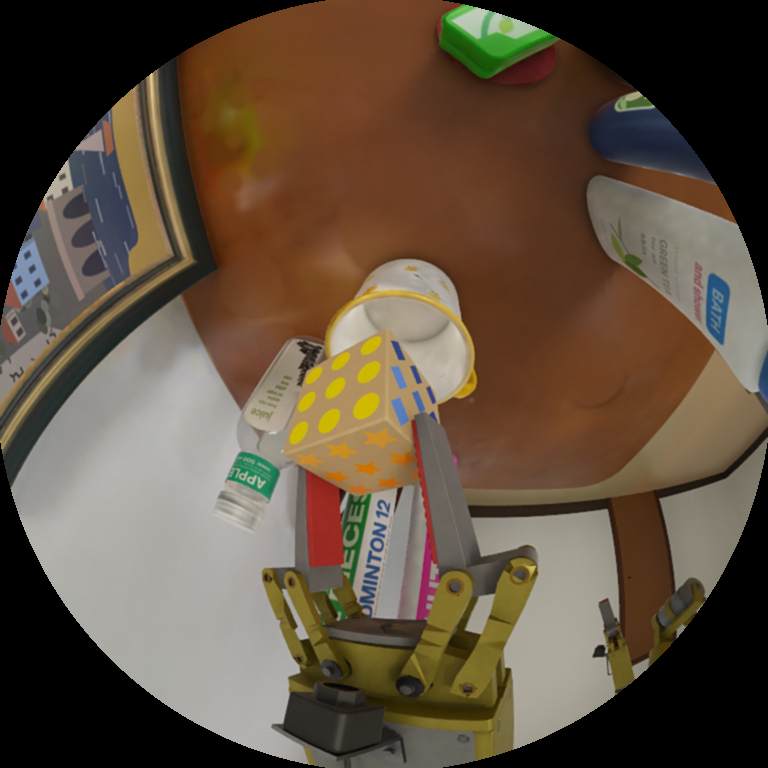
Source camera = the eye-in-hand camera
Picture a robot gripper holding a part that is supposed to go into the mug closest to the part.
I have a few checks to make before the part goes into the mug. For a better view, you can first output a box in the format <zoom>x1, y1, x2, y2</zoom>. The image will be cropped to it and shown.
<zoom>190, 240, 560, 610</zoom>
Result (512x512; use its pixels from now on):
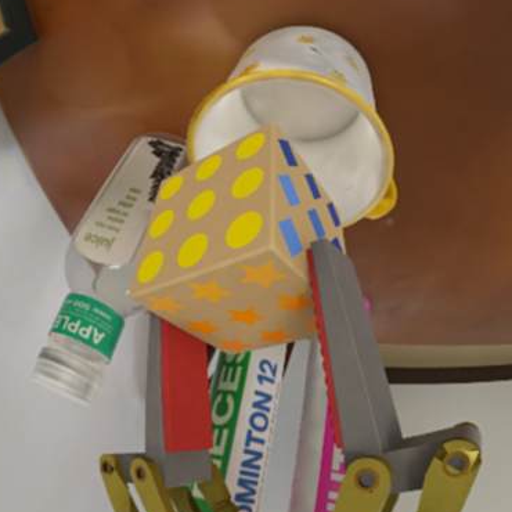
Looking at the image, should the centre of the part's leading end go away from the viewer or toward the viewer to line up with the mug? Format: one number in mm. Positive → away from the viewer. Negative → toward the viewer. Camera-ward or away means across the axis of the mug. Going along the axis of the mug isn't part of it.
6
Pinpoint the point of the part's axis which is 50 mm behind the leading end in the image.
[246, 301]
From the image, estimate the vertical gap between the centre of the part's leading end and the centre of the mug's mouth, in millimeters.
30 mm
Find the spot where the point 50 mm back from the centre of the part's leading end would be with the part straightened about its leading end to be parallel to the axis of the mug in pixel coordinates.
[225, 298]
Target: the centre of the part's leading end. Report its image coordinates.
[252, 196]
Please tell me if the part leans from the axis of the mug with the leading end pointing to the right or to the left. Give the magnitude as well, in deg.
left, 8 degrees
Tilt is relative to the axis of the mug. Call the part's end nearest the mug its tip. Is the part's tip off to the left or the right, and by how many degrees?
The left, 8°
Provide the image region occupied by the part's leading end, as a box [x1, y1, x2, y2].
[160, 119, 340, 250]
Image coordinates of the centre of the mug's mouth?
[287, 167]
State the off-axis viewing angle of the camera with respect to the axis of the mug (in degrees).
40 degrees
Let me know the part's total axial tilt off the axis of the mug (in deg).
8 degrees
